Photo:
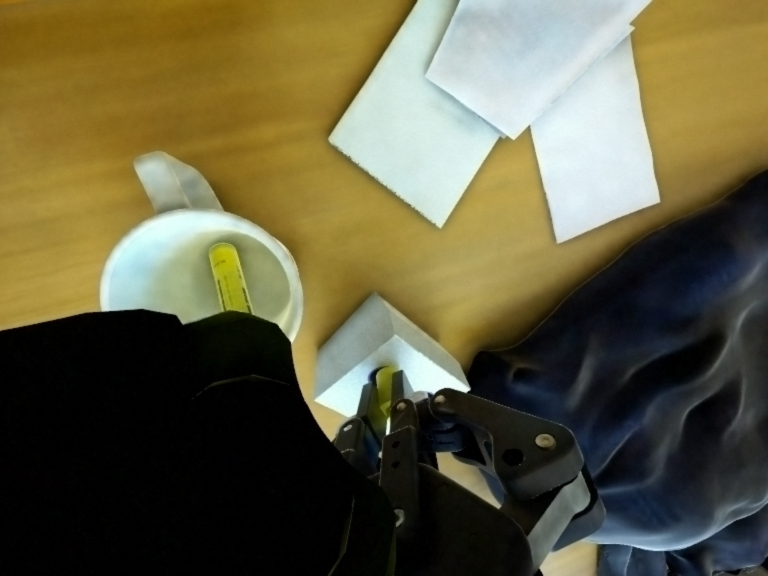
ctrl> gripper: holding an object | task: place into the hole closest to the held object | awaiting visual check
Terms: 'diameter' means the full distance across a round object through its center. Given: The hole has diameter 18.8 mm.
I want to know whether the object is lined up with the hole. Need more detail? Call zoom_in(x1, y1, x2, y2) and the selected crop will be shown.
zoom_in(330, 330, 430, 430)
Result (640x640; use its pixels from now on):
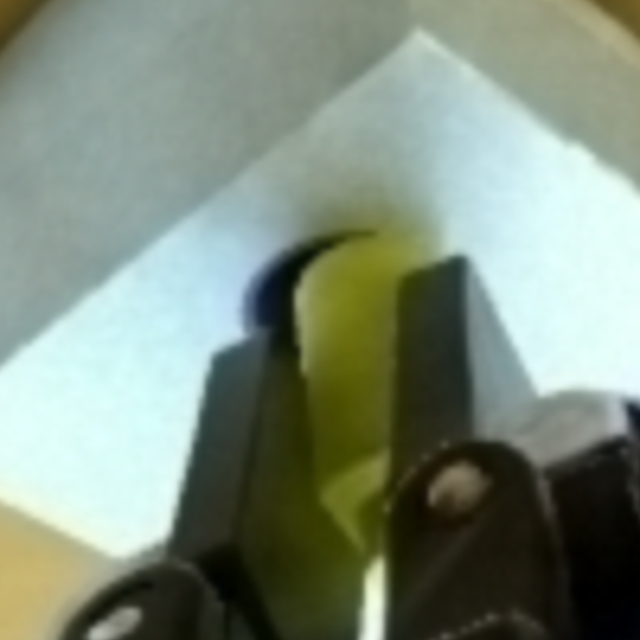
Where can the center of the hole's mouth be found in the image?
[341, 303]
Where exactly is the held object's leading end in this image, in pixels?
[372, 289]
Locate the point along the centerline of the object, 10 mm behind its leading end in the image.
[386, 369]
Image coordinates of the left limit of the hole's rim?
[253, 319]
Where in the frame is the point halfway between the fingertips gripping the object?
[381, 391]
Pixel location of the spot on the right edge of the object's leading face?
[449, 276]
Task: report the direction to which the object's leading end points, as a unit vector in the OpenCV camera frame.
[-0.12, -0.53, 0.84]
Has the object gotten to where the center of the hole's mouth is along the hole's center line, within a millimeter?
no
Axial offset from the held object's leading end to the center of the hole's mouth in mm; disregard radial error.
3.4 mm
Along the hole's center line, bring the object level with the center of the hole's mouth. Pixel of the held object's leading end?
[368, 263]
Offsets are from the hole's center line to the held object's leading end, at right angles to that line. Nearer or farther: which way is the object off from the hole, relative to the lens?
Nearer
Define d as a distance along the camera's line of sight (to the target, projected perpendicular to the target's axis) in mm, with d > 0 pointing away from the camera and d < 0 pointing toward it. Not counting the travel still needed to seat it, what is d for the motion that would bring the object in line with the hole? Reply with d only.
5.4
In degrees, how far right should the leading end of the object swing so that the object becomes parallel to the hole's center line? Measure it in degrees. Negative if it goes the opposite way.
0
